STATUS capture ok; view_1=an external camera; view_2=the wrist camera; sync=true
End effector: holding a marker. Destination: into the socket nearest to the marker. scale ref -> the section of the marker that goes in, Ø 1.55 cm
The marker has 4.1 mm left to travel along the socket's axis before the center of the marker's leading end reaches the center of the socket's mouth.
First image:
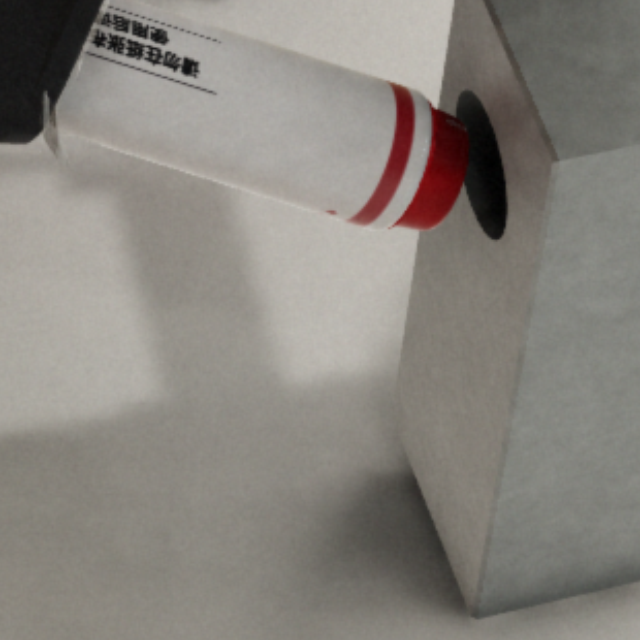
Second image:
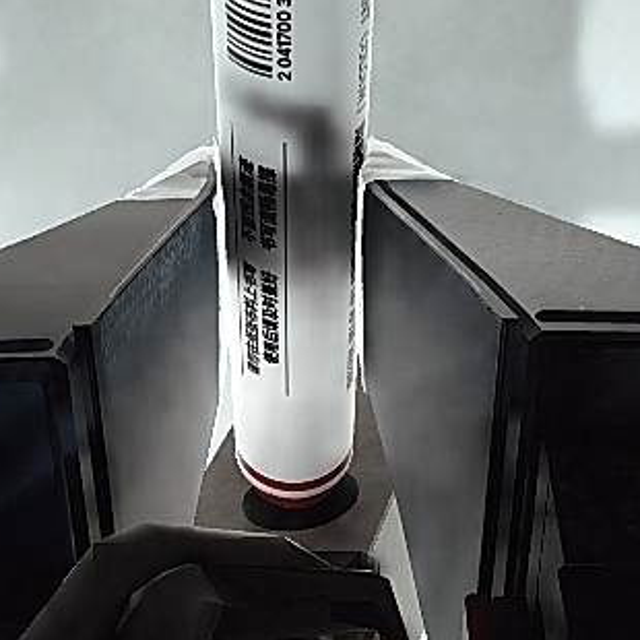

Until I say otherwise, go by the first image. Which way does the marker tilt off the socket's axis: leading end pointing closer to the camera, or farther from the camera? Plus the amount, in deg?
farther, 12°
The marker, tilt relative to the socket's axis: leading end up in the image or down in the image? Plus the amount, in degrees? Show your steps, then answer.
Leading end at (444, 173)
30 mm back along its center line: (190, 93)
If it were straight, that would be at (171, 231)
The difference has a component of 130.8 px up in the image
At about 9.7 px/mm, that's 130.8 / 9.7 = 13.5 mm
Its rear end leans asin(13.5 / 30) = 27° that way, so its leading end points down in the image
=> down, 27°
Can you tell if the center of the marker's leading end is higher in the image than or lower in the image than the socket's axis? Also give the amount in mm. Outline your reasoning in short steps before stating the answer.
Leading end at (444, 173), socket at (481, 165)
Gap along the axis ≈ 4.1 mm
Pushed straight in, it lands at (481, 166)
Its miss has a component of 1.0 px down in the image
Scale that way ≈ 9.49 px/mm
Offset = 1.0 / 9.49 = 0.1 mm
=> lower, 0.1 mm
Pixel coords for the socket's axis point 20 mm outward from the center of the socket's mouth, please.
(300, 203)
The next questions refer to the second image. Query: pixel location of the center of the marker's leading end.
(293, 472)
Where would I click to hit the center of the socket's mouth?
(300, 497)
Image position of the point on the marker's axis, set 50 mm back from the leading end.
(292, 240)
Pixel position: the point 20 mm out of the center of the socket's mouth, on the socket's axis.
(275, 370)
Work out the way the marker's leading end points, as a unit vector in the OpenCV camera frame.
[0.03, 0.54, 0.84]
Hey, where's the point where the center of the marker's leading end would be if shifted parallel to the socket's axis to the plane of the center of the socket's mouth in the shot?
(298, 497)
